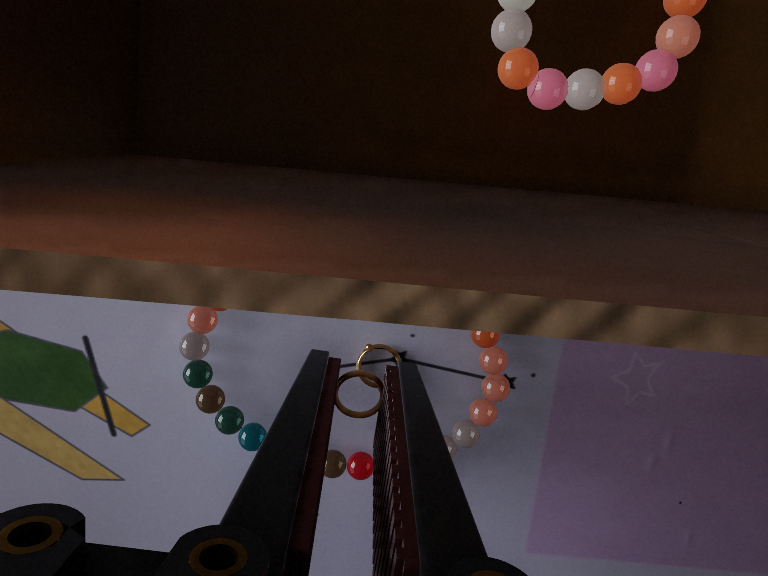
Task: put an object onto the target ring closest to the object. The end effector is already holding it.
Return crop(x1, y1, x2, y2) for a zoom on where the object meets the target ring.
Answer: crop(280, 320, 430, 470)
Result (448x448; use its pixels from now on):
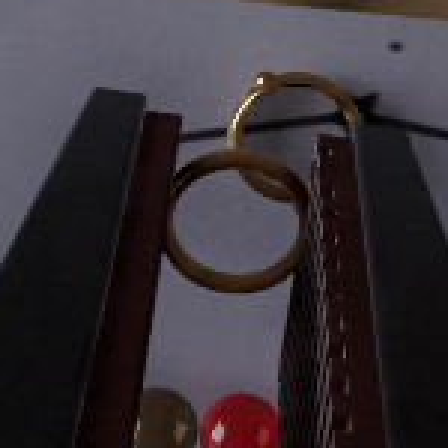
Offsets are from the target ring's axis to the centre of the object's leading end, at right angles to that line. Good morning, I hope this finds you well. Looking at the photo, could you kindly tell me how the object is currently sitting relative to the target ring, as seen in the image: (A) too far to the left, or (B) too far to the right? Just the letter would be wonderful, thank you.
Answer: A
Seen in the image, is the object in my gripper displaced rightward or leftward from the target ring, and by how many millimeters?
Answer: Leftward, 4 mm
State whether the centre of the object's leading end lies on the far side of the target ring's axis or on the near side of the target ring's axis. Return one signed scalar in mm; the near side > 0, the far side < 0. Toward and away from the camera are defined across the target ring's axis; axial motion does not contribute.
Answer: 0
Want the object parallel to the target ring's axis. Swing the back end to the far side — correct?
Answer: No
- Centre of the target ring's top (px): (294, 138)
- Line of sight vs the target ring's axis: 20°
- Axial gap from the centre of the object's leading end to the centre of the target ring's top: 18 mm
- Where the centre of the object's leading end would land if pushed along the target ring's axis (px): (246, 136)
